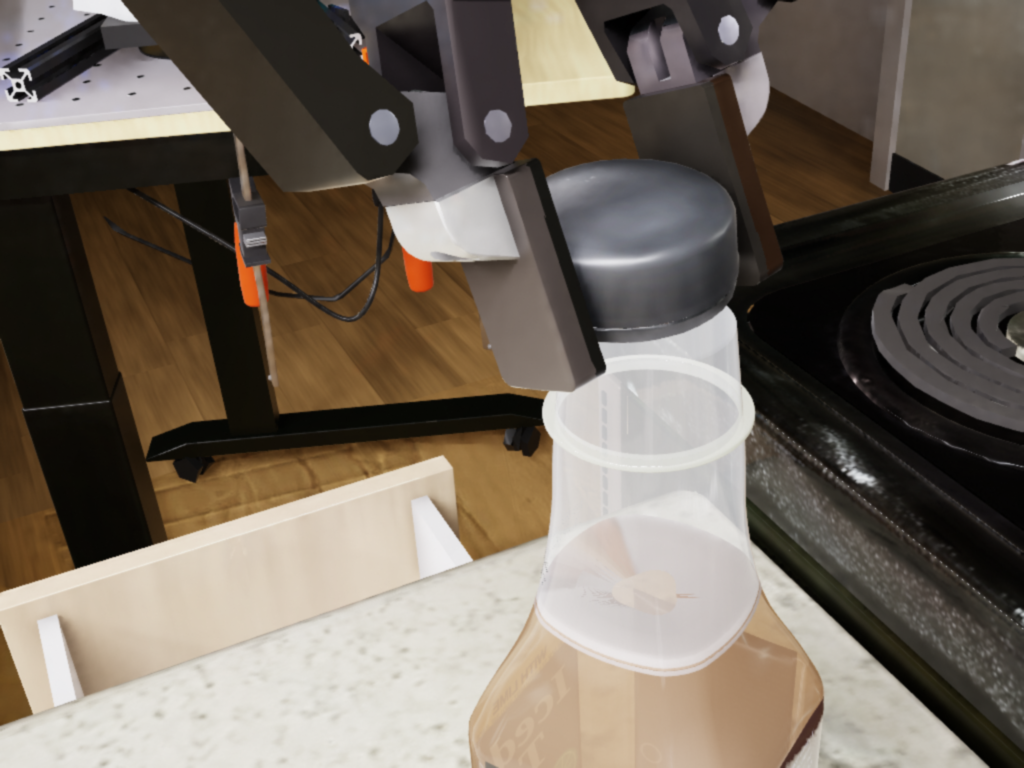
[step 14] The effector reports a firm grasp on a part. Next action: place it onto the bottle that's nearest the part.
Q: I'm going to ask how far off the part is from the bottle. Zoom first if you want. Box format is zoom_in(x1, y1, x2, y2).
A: zoom_in(480, 40, 870, 430)
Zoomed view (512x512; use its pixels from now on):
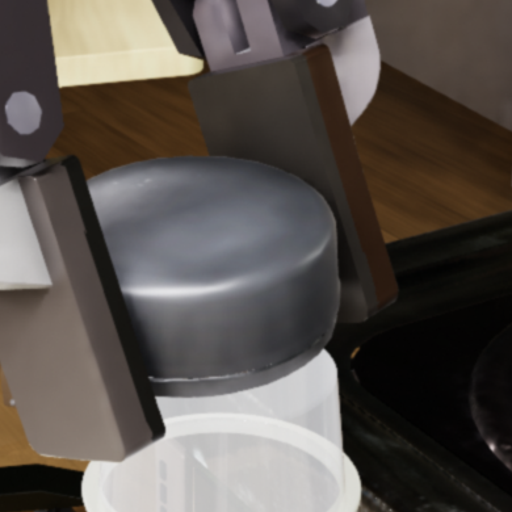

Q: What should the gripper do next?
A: Swing the part's upper end 4 deg away from the camera, pivoting on its lower end. Shift the part 4 mm right and 7 mm toward the camera. Then push it straight on.
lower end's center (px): (189, 319)
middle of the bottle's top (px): (221, 368)
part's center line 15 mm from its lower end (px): (187, 221)
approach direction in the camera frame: [0.06, 0.85, 0.52]
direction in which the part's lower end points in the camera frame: [0.07, 0.81, 0.59]
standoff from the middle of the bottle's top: 4 mm
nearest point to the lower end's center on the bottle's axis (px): (221, 342)
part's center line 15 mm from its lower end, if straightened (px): (188, 217)
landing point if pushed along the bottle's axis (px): (189, 344)
